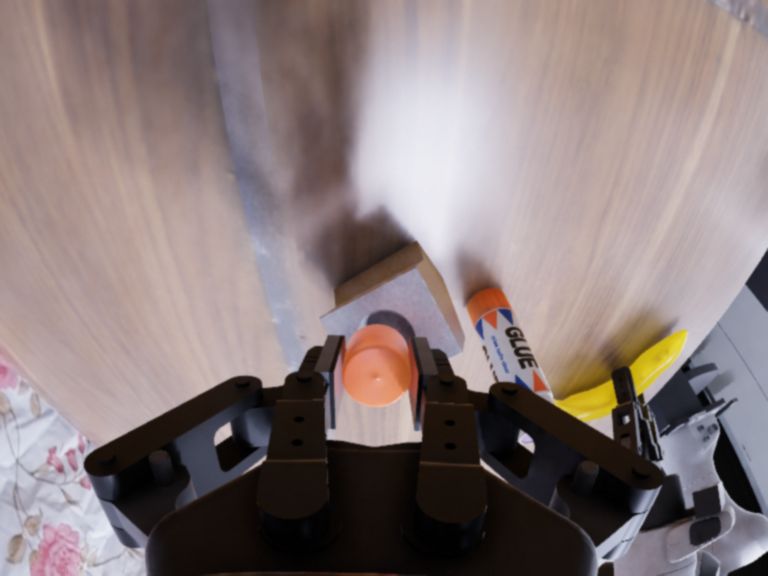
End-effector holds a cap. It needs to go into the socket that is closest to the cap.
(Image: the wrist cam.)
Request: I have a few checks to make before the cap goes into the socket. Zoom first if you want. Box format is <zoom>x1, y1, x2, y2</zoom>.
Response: <zoom>330, 300, 440, 410</zoom>
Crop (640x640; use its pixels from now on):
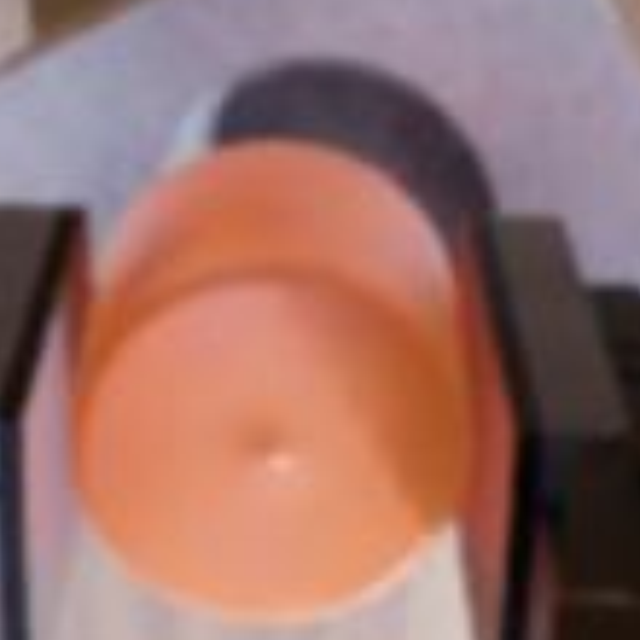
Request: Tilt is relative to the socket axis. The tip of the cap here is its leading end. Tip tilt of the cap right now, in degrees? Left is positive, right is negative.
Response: +14.6°
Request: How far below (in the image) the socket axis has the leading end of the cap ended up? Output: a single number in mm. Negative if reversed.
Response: +2
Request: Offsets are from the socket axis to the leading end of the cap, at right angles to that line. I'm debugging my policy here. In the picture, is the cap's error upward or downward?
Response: Downward
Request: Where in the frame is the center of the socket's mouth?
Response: (325, 225)
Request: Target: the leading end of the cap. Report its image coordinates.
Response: (274, 314)
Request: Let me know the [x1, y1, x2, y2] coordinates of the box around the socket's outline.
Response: [158, 57, 498, 386]
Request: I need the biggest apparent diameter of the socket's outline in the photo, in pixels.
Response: 350
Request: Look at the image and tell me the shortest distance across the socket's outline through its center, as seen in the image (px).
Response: 317
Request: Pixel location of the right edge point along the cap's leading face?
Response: (457, 313)
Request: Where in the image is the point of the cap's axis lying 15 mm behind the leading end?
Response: (271, 394)
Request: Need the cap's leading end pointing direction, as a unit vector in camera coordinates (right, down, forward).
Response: [0.00, -0.20, 0.98]
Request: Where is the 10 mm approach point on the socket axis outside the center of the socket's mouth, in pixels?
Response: (293, 268)
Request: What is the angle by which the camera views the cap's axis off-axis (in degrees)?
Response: 21.5
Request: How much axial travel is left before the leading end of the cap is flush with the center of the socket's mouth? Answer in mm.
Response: 15 mm
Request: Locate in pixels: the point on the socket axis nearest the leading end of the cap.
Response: (277, 288)
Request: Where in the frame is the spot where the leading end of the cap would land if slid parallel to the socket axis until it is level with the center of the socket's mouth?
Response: (323, 249)
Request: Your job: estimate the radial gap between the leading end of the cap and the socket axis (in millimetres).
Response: 2
